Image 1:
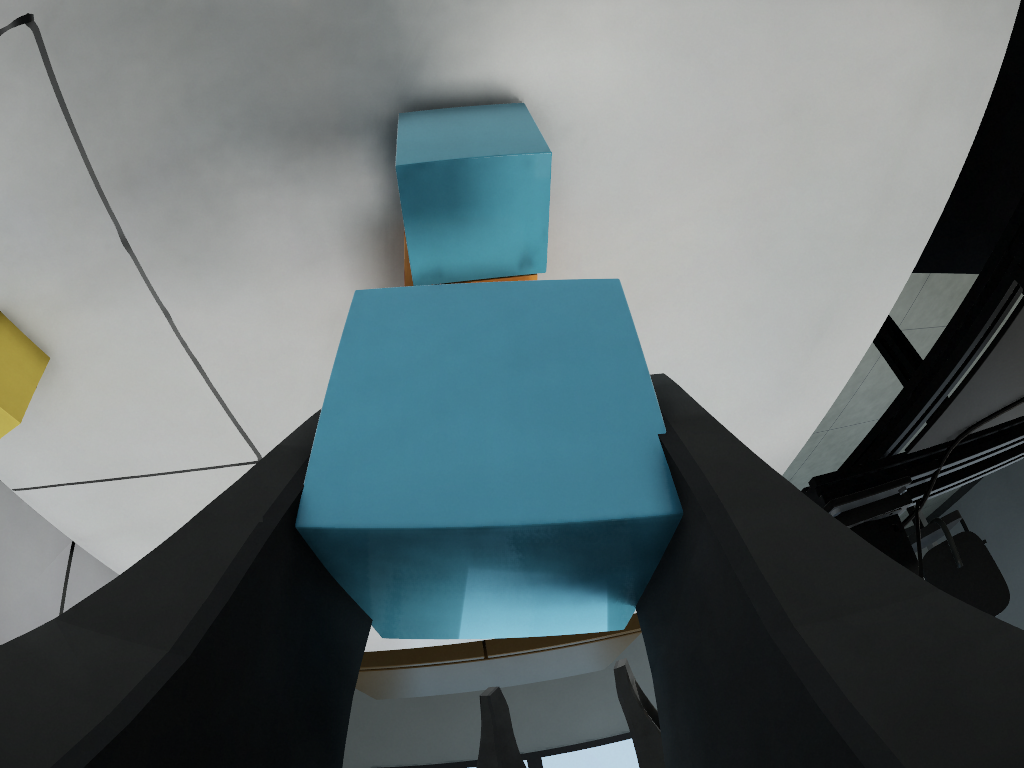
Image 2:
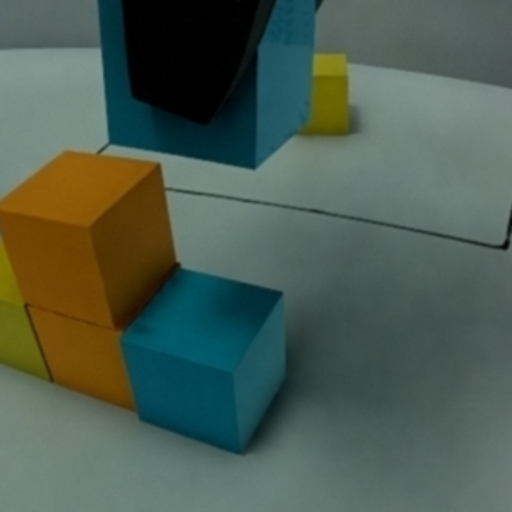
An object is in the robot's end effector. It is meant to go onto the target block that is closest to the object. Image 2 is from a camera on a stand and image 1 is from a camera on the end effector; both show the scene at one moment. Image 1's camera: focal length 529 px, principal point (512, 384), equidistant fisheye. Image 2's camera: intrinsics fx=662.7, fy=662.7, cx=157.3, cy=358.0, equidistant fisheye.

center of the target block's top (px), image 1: (477, 222)
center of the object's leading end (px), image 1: (492, 375)
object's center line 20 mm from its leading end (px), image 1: (494, 472)
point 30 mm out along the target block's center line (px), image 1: (491, 291)
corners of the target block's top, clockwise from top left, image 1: (394, 165), (553, 151), (547, 273), (412, 288)
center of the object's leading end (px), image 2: (214, 131)
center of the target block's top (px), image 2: (202, 314)
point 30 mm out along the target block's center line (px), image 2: (192, 236)
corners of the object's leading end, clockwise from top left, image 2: (108, 144), (182, 101), (310, 121), (255, 170)
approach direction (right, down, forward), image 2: [0.15, 0.71, 0.68]
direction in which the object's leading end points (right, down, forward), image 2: [0.04, 0.77, 0.63]
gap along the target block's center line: 63.3 mm
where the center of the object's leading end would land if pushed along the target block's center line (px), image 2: (233, 312)
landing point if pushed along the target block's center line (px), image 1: (460, 196)
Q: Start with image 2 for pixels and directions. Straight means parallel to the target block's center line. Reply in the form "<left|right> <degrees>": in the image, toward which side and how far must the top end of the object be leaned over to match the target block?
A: left 6
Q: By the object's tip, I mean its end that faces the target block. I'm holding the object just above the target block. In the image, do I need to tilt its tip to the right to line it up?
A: Yes
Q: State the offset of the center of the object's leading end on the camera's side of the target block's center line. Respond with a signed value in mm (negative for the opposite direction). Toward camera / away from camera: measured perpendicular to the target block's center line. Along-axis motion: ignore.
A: 1.0
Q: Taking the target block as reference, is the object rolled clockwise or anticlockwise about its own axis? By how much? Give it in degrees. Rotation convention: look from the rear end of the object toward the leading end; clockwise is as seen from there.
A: 1° anticlockwise
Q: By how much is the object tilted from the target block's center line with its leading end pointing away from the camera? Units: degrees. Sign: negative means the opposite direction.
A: -4
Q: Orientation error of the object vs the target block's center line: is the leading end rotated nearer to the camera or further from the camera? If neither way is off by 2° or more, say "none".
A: nearer
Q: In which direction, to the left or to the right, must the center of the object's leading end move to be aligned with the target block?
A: left
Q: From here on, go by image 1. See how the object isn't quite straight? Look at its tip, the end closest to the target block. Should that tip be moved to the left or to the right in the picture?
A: Left
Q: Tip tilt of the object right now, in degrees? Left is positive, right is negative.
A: -6°
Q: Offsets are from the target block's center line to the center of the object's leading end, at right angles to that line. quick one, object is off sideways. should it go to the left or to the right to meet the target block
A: to the right
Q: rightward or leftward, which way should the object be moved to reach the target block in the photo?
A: rightward
